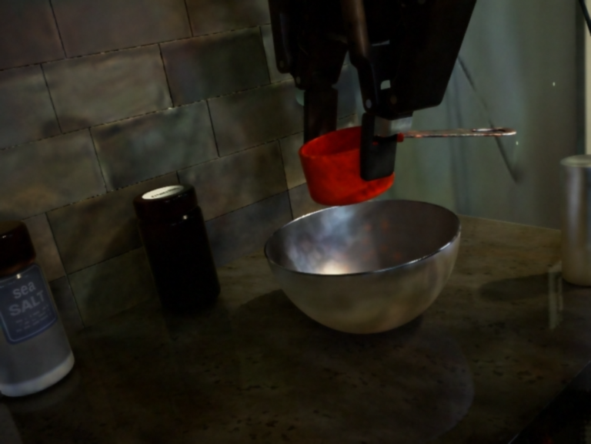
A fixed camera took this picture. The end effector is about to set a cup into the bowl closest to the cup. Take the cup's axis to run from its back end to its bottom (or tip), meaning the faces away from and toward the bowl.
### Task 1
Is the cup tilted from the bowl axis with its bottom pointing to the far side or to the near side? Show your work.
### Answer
If it were straight, the cup would be seen about 74° from end-on
It's seen about 69° from end-on
Its back end leans 74 - 69 = 5° to the near side, so its bottom points to the far side
=> Far side
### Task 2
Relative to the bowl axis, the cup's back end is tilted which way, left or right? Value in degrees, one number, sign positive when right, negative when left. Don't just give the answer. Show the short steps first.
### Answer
Bottom at (353, 190)
30 mm back along its center line: (342, 143)
If it were straight, that would be at (345, 141)
The difference has a component of 4.0 px left
At about 1.7 px/mm, that's 4.0 / 1.7 = 2.4 mm
Its back end leans asin(2.4 / 30) = 5° that way, so its bottom points right
=> -5
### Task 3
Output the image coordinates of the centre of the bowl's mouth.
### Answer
(359, 231)
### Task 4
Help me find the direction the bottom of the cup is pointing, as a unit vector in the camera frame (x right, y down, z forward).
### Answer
[0.26, 0.89, 0.38]
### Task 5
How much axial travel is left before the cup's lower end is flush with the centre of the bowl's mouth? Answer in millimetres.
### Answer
27.4 mm
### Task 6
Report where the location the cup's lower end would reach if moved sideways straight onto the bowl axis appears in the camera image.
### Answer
(353, 189)
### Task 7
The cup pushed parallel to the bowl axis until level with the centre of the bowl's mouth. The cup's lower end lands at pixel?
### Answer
(359, 231)
